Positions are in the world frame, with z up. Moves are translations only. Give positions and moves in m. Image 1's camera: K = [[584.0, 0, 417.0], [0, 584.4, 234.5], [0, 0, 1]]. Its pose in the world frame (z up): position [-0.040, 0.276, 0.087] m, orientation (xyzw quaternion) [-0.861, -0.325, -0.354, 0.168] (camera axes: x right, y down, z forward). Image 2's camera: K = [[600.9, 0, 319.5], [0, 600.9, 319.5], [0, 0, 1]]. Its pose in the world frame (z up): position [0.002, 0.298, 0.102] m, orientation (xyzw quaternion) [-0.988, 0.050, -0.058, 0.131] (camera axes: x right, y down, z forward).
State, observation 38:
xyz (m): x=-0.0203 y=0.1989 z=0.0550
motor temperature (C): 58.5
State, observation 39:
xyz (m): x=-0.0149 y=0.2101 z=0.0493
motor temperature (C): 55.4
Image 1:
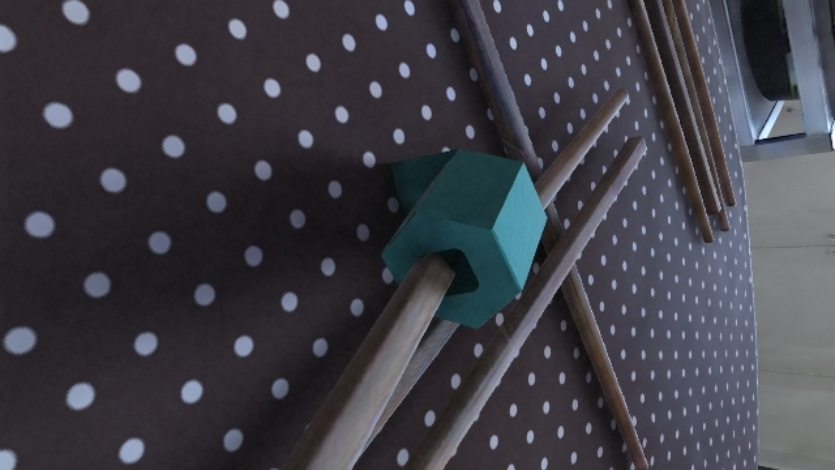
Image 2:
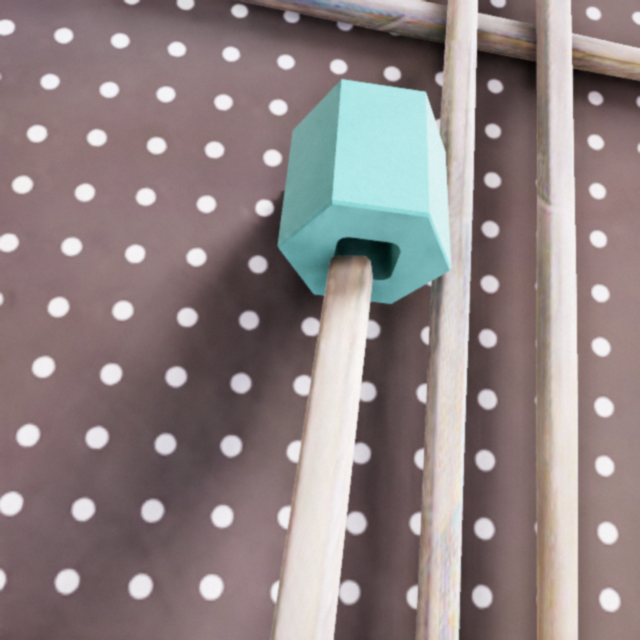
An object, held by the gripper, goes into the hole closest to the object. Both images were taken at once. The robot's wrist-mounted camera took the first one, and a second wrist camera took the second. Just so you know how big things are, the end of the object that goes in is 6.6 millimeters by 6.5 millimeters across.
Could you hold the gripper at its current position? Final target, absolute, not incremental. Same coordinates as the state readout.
x=-0.0149 y=0.2101 z=0.0493
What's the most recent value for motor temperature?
55.4 C
